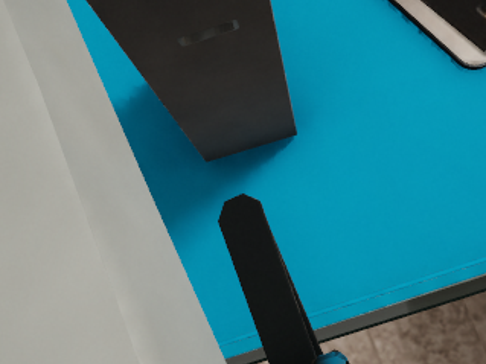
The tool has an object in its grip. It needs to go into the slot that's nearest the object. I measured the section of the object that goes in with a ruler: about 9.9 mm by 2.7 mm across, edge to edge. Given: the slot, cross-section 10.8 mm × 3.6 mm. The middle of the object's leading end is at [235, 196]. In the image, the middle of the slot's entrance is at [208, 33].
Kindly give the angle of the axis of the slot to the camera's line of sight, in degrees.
62°

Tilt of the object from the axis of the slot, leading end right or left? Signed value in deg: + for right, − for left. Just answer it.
-6

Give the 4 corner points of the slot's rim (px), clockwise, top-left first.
[181, 37], [232, 21], [234, 29], [185, 45]

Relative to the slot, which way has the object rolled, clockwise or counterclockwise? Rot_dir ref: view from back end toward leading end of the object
counterclockwise

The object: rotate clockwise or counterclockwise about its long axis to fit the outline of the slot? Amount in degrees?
clockwise, 16°

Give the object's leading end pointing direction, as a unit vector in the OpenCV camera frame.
[-0.35, -0.93, 0.15]

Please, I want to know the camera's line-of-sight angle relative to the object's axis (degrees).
82°

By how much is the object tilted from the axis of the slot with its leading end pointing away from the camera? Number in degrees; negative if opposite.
-6

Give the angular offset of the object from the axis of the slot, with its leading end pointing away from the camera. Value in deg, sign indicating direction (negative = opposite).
-6

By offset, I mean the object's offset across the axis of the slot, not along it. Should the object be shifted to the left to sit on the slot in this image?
No

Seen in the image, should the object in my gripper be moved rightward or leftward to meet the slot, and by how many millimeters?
Rightward, 3.4 mm

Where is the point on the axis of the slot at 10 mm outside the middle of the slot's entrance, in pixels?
[220, 77]

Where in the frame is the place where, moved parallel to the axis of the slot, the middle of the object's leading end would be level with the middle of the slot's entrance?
[192, 38]

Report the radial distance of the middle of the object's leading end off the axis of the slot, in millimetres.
3.4 mm
